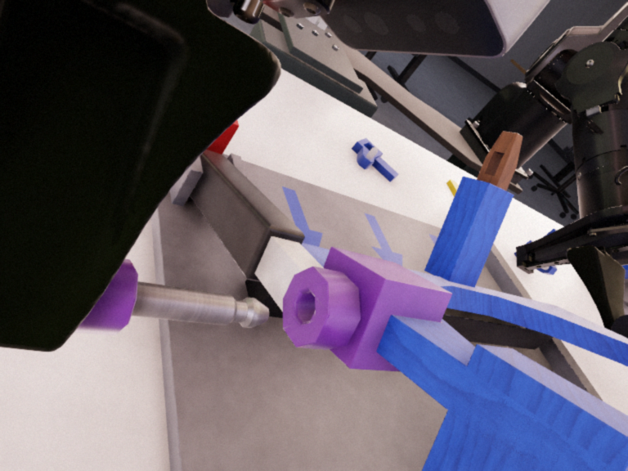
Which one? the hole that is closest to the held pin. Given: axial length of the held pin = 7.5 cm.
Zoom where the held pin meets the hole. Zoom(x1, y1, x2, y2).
zoom(140, 200, 320, 380)
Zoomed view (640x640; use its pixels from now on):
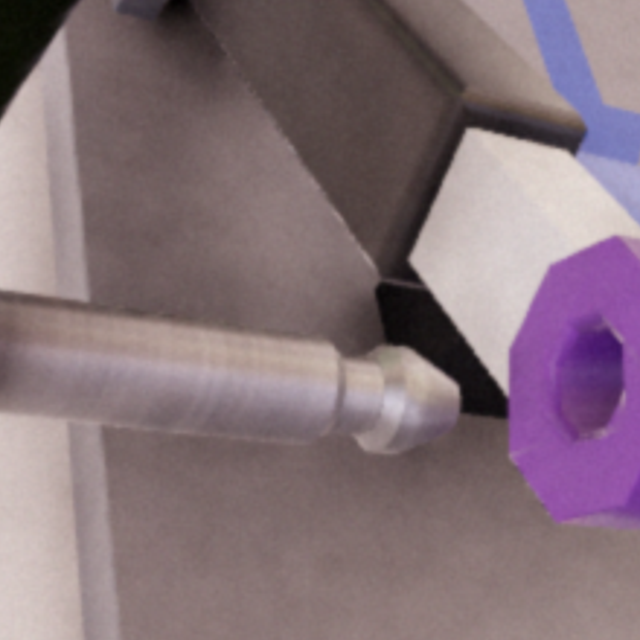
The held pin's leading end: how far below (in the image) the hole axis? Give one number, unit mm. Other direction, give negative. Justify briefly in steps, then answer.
Leading end at (448, 406), hole at (585, 376)
Gap along the axis ≈ 11.8 mm
Pushed straight in, it lands at (572, 418)
Its miss has a component of 43.3 px toward the bottom of the picture
Scale that way ≈ 12.46 px/mm
Offset = 43.3 / 12.46 = 3.5 mm
Final answer: +3.5
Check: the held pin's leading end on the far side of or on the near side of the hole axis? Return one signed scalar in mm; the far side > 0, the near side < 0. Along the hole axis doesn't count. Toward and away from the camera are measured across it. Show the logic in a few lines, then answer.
Leading end at (448, 406), hole at (585, 376)
Gap along the axis ≈ 11.8 mm
Pushed straight in, it lands at (572, 418)
Its miss has a component of 8.8 px to the far side
Scale that way ≈ 7.2 px/mm
Offset = 8.8 / 7.2 = 1.2 mm
Final answer: +1.2
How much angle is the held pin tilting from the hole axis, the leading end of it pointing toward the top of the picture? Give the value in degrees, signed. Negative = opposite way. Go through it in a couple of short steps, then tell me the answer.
Leading end at (448, 406)
30 mm back along its center line: (67, 359)
If it were straight, that would be at (66, 369)
The difference has a component of 10.1 px toward the top of the picture
At about 15.22 px/mm, that's 10.1 / 15.22 = 0.7 mm
Its back end leans asin(0.7 / 30) = 1° that way, so its leading end points toward the bottom of the picture
Final answer: -1
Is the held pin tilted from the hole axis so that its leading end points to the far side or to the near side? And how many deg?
0°
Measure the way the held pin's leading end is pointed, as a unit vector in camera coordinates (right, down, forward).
[0.79, 0.20, 0.58]
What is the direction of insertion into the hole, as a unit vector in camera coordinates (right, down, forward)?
[0.79, 0.18, 0.58]
